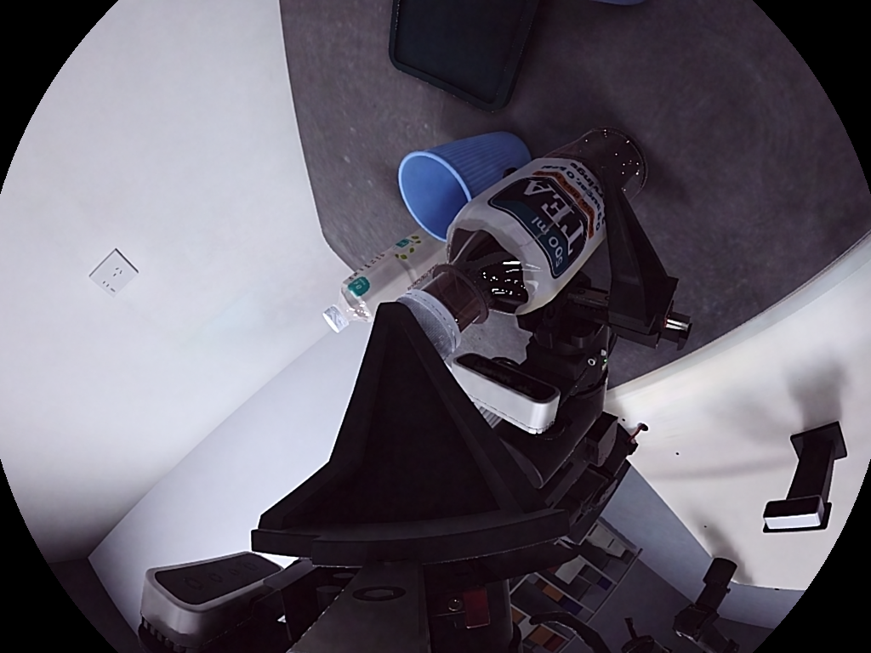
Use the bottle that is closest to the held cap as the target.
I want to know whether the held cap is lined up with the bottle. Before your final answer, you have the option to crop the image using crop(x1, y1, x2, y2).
crop(400, 250, 500, 350)
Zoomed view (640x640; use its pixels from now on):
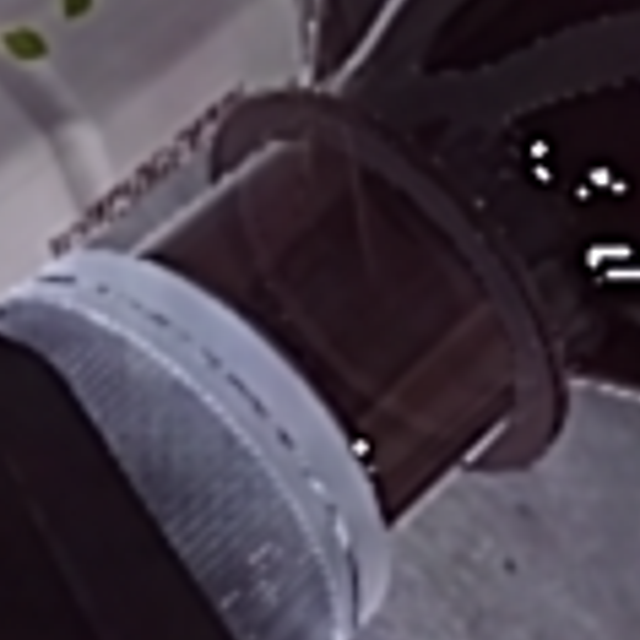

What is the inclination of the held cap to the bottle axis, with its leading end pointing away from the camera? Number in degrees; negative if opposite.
4

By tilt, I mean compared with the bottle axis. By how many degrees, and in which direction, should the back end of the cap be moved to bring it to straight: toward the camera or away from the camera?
4°, away from the camera

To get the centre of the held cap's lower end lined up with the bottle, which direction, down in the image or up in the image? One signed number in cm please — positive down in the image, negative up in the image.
-0.01
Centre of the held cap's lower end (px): [206, 443]
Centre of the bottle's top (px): [237, 414]
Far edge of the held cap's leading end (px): [136, 505]
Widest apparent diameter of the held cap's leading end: 474 px
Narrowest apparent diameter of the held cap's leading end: 208 px
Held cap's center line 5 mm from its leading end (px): [152, 492]
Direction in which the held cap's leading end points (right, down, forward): [0.66, -0.62, 0.43]
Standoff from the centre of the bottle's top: 0.29 cm
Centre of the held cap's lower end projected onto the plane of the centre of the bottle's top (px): [237, 416]
